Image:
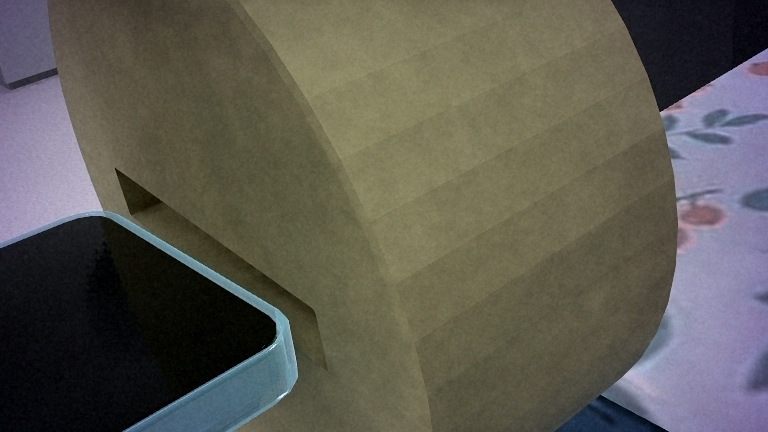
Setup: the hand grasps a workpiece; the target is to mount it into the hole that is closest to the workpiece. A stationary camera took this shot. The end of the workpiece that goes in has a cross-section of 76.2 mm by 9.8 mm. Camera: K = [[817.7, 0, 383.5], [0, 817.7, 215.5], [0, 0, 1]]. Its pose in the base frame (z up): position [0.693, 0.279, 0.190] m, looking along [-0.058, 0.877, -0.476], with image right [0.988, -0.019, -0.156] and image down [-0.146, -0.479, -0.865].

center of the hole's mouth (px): (203, 253)
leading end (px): (193, 276)
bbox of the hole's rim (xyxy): [114, 166, 328, 372]
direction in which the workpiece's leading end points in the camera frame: [0.73, -0.38, 0.57]
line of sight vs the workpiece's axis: 69.0°
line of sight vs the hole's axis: 73.0°
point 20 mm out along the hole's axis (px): (104, 301)
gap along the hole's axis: 3.0 mm
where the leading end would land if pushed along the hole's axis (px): (207, 269)

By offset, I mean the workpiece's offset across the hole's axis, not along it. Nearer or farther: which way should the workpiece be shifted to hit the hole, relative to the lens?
Nearer

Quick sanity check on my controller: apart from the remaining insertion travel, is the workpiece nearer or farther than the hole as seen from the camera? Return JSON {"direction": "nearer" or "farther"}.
{"direction": "farther"}

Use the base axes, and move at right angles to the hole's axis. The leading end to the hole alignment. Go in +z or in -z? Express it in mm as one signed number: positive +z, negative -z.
4.1

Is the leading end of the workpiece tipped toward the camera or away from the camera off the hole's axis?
away

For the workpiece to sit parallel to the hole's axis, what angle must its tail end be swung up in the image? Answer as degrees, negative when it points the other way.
-0.8

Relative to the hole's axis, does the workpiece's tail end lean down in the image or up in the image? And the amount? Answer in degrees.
0.8° up

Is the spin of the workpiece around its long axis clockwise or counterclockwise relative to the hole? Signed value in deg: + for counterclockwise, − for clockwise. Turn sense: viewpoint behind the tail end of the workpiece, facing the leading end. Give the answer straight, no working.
1.4

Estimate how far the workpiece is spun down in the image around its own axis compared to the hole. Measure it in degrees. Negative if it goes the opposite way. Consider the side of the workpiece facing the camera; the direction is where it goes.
-1.4

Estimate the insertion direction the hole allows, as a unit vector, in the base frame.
[0.79, 0.61, 0.00]

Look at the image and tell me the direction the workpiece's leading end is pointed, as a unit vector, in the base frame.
[0.75, 0.66, -0.06]
